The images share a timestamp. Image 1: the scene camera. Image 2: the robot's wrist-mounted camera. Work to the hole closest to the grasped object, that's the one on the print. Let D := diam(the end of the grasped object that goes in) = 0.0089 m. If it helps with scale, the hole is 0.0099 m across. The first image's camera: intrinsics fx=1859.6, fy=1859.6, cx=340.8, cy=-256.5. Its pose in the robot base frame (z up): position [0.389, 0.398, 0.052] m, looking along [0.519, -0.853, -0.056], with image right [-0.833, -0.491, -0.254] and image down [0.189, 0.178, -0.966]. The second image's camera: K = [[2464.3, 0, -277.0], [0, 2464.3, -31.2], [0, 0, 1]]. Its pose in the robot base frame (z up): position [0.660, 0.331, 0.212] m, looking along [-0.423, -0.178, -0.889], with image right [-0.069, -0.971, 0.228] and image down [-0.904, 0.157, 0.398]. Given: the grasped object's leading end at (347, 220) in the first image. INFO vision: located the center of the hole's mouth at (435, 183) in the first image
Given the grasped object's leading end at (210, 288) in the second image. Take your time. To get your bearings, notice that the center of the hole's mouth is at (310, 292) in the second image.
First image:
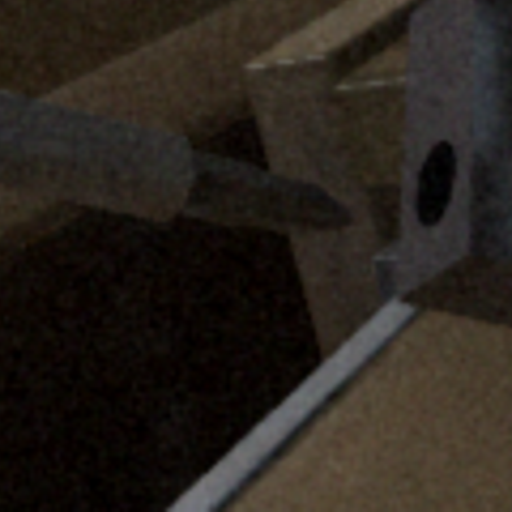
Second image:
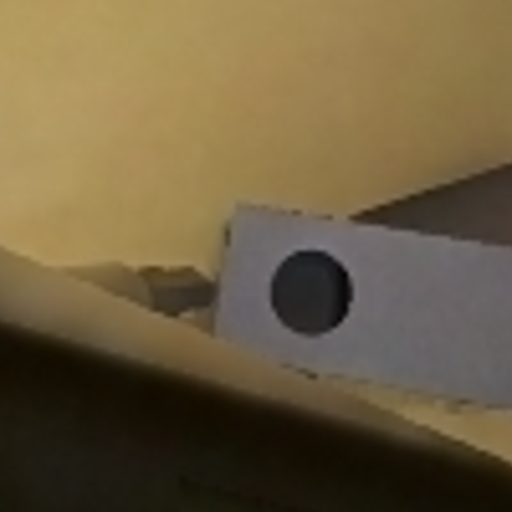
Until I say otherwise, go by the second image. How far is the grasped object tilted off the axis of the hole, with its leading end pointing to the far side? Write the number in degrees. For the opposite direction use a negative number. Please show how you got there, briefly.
Leading end at (210, 288)
10 mm back along its center line: (168, 294)
If it were straight, that would be at (174, 282)
The difference has a component of 5.2 px to the far side
At about 8.44 px/mm, that's 5.2 / 8.44 = 0.6 mm
Its tail end leans asin(0.6 / 10) = 3° that way, so its leading end points to the near side
Answer: -3

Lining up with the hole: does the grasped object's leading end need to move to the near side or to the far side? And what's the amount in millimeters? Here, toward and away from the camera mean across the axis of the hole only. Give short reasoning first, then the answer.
The second image: leading end at (210, 288), hole at (310, 292)
The first image: leading end at (347, 220), hole at (435, 183)
Let g be the gap along the axis, d the offset away from the second image's camera, and s the offset downward in the second image
s ≈ 1.4 mm
In the second image it looks 11.0 mm out along the axis: 0.35 g + 0.93 d - 0.01 s = 11.0
In the first image it looks 8.5 mm out along the axis: 0.91 g - 0.18 d - 0.37 s = 8.5
Solving: g = 11.4 mm, d = 7.6 mm
Answer: 7.6 mm to the near side

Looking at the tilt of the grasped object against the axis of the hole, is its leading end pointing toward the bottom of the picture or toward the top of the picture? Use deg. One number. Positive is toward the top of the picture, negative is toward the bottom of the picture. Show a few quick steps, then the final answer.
Leading end at (210, 288)
10 mm back along its center line: (168, 294)
If it were straight, that would be at (174, 282)
The difference has a component of 13.2 px toward the bottom of the picture
At about 9.09 px/mm, that's 13.2 / 9.09 = 1.5 mm
Its tail end leans asin(1.5 / 10) = 9° that way, so its leading end points toward the top of the picture
Answer: 9

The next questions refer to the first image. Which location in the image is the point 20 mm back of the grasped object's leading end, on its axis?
(188, 182)

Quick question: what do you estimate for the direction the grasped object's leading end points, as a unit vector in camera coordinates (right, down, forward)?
[0.83, 0.32, 0.45]

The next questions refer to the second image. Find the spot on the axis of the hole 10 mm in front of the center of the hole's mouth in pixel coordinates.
(278, 287)

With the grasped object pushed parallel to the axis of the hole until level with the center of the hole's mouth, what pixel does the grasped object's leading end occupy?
(248, 294)

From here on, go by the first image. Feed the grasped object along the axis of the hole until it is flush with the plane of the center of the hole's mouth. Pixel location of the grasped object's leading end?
(439, 242)

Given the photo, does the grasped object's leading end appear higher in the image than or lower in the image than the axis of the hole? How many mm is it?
6.2 mm lower

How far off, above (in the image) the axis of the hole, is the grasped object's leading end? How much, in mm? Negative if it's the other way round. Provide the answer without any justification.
-6.2
